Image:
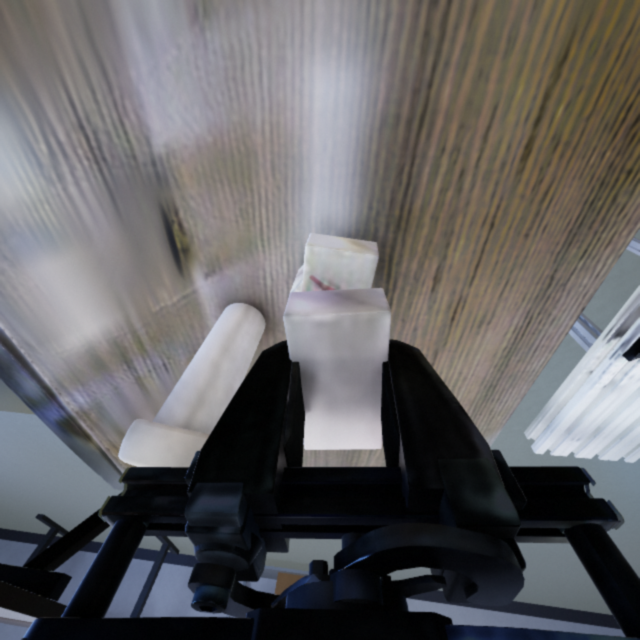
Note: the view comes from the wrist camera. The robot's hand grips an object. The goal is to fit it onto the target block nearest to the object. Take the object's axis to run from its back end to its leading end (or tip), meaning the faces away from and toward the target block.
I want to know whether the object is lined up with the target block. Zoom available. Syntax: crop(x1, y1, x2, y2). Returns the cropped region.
crop(210, 140, 520, 450)
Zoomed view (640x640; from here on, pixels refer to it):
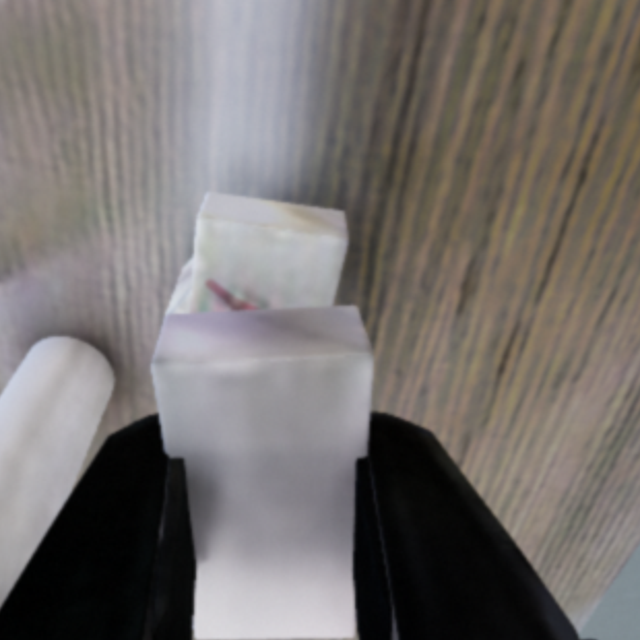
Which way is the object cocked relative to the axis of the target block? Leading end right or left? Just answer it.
left
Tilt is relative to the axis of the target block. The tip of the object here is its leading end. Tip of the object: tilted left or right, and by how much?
Left by 4°
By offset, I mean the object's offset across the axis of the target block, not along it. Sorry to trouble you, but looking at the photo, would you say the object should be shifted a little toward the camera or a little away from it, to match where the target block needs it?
toward
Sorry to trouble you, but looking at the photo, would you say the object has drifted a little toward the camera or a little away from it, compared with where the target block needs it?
away
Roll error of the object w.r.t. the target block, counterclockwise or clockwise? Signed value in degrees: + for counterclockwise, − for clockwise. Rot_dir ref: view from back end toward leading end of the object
+11
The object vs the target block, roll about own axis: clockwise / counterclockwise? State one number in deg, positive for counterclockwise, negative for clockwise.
+11
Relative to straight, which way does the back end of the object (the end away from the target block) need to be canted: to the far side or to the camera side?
Far side
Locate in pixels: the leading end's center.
(266, 459)
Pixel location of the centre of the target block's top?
(252, 357)
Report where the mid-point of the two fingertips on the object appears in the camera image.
(266, 477)
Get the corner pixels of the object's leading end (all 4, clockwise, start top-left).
(164, 312), (357, 303), (344, 570), (201, 572)
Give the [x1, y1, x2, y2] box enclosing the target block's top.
[177, 217, 353, 463]
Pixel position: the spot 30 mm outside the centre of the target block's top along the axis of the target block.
(241, 456)
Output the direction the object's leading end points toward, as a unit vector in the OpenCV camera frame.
[0.04, -0.52, 0.85]
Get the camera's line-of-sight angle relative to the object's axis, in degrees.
40
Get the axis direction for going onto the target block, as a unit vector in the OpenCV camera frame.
[0.10, -0.59, 0.80]
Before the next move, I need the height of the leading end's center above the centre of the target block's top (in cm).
2.90
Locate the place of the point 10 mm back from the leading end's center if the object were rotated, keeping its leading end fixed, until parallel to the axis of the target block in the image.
(263, 503)
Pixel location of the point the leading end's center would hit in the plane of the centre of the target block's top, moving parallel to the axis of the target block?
(273, 363)
